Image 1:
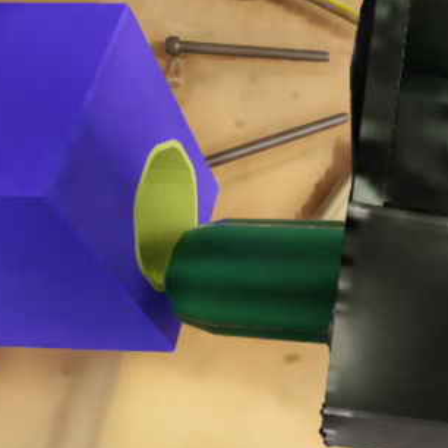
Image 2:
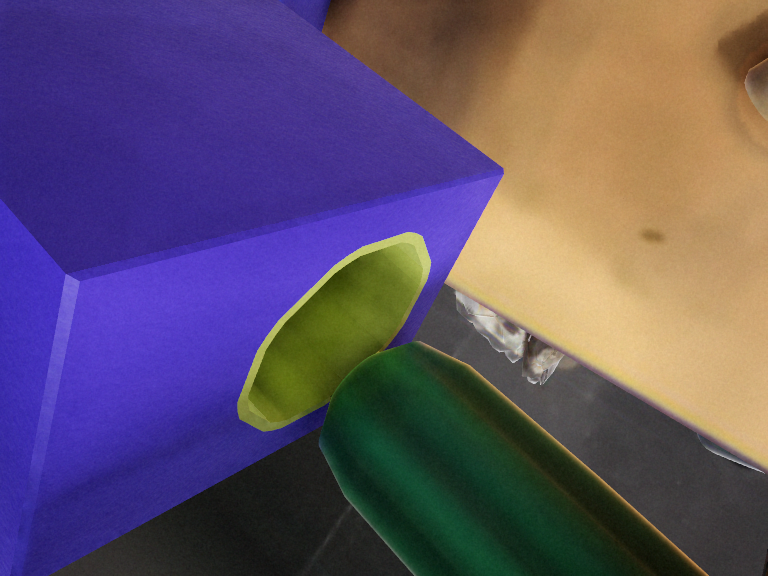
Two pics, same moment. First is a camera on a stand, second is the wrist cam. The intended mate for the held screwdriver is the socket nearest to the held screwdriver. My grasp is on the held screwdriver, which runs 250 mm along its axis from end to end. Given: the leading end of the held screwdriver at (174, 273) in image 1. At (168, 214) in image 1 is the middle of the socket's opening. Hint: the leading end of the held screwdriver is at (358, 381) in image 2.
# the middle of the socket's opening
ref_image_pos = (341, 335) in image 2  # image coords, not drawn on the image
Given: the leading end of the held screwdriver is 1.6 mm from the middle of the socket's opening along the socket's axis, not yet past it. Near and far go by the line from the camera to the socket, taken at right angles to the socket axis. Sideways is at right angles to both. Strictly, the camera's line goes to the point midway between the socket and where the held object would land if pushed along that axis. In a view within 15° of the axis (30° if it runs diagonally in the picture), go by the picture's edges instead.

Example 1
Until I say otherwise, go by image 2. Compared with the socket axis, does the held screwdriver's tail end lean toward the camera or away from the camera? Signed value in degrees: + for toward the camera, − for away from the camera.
-1
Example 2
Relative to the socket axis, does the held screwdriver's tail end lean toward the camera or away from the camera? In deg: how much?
Away, 1 degree
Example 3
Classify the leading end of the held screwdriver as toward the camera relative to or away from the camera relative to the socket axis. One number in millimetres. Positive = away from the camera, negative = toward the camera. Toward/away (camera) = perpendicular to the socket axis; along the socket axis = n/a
11.4
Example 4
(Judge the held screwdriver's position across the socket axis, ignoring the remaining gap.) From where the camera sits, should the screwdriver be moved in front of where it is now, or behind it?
in front
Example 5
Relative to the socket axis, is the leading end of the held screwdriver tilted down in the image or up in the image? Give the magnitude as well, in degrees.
0 degrees
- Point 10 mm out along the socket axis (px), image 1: (217, 215)
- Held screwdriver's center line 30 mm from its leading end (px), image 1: (322, 280)
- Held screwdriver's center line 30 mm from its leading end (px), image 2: (531, 552)
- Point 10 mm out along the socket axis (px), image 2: (399, 392)
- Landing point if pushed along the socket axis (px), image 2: (349, 373)
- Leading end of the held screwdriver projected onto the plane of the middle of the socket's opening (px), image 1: (166, 273)
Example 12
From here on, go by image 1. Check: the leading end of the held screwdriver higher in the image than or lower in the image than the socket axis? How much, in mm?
Lower, 11.6 mm
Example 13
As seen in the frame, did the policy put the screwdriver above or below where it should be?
Below
